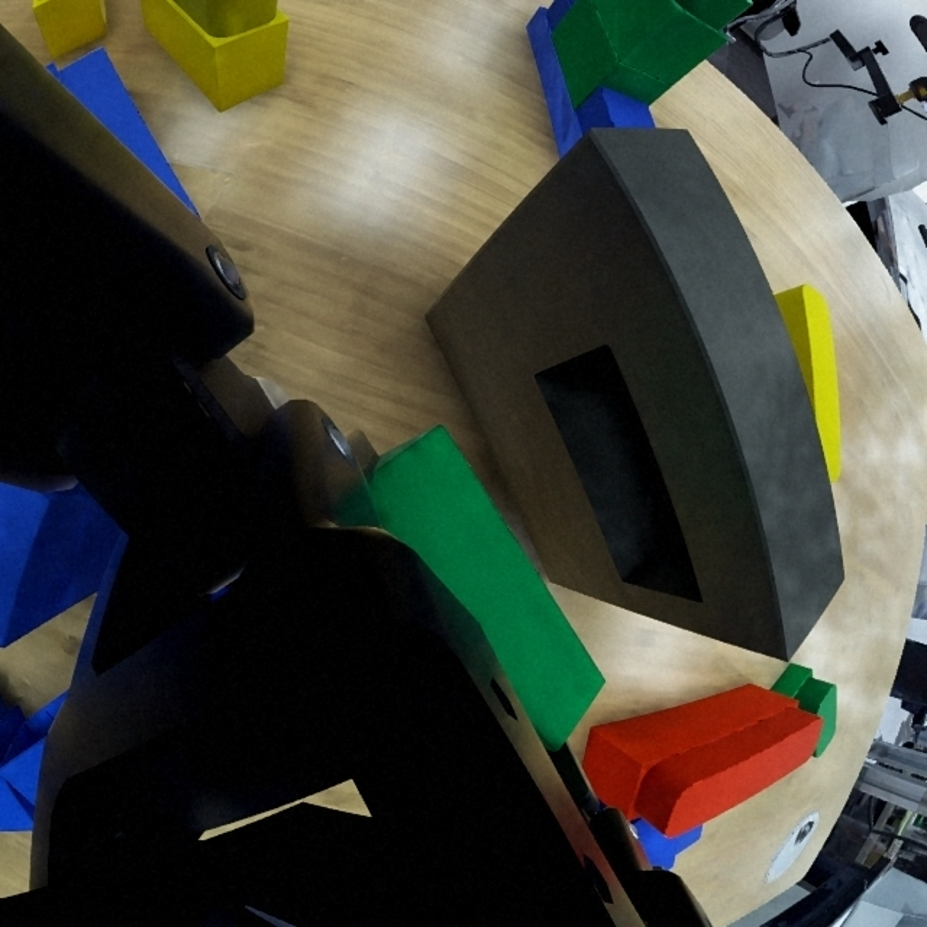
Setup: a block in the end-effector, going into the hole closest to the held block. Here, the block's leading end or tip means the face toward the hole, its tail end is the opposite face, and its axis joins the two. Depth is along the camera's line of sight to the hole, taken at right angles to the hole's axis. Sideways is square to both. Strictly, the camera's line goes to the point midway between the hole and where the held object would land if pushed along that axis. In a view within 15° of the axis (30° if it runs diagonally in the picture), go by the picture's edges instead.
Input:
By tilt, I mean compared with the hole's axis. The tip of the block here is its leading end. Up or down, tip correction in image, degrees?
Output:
Down 13°
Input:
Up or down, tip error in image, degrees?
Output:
Up 13°
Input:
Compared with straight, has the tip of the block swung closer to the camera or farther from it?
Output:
farther
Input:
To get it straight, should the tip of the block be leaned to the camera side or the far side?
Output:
Lean it 15° to the camera side.
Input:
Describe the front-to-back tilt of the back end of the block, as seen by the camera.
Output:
Leaning toward the camera
